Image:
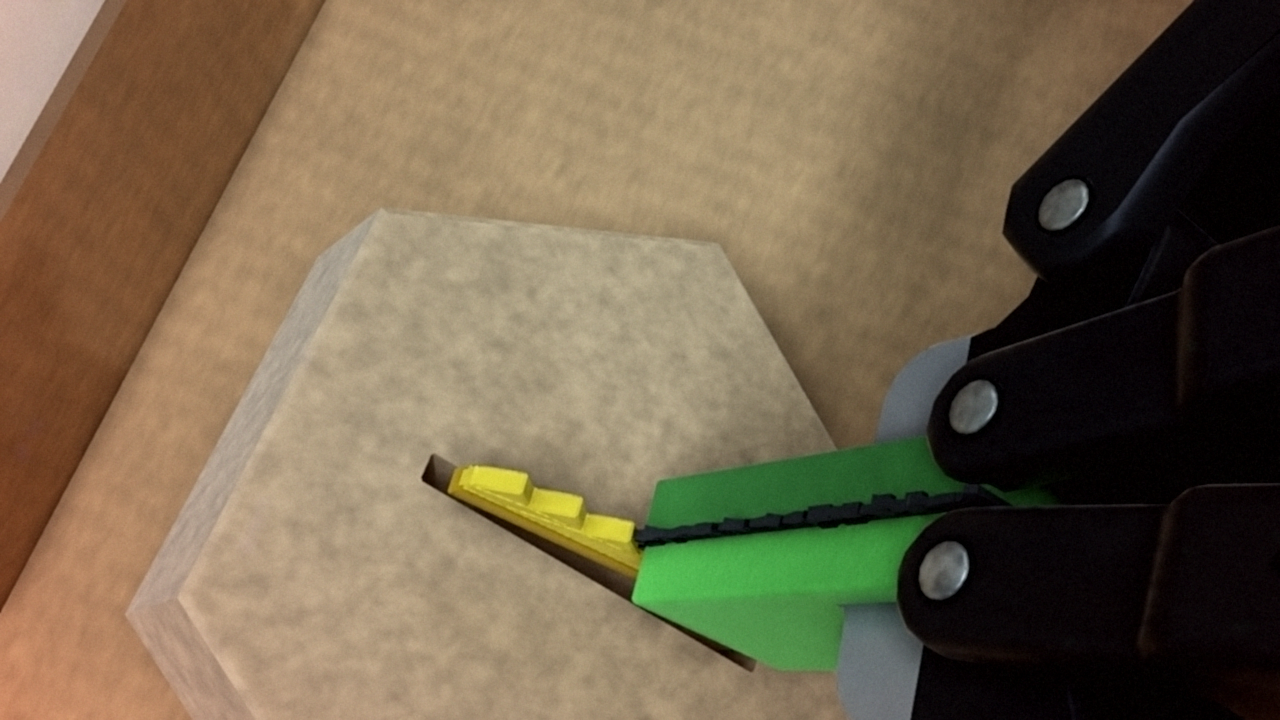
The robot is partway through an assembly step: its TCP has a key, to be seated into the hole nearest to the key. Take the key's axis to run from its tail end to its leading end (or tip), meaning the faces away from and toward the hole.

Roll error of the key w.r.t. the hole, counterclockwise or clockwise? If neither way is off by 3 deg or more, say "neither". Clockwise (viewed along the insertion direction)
counterclockwise

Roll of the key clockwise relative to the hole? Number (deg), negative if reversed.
-6

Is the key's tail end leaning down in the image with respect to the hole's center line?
yes

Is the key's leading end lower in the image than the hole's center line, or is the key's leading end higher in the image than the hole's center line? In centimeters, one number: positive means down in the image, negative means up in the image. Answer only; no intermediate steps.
0.02

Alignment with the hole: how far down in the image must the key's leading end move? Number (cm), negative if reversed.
-0.02

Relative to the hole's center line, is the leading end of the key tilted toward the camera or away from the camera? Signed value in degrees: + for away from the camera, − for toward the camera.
-2

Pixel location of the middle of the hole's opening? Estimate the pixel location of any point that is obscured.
[601, 569]

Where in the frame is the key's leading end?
[630, 564]

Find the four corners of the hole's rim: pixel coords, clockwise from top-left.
[432, 451], [760, 647], [752, 673], [419, 480]

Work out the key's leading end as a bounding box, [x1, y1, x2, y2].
[445, 467, 787, 649]

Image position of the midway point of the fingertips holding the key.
[720, 575]

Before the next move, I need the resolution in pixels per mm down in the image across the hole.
8.5

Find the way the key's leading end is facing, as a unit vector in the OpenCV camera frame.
[-0.60, 0.18, 0.78]

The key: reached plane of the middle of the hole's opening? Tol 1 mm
no

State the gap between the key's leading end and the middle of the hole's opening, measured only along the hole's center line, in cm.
0.67 cm

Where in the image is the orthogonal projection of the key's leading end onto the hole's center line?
[633, 562]
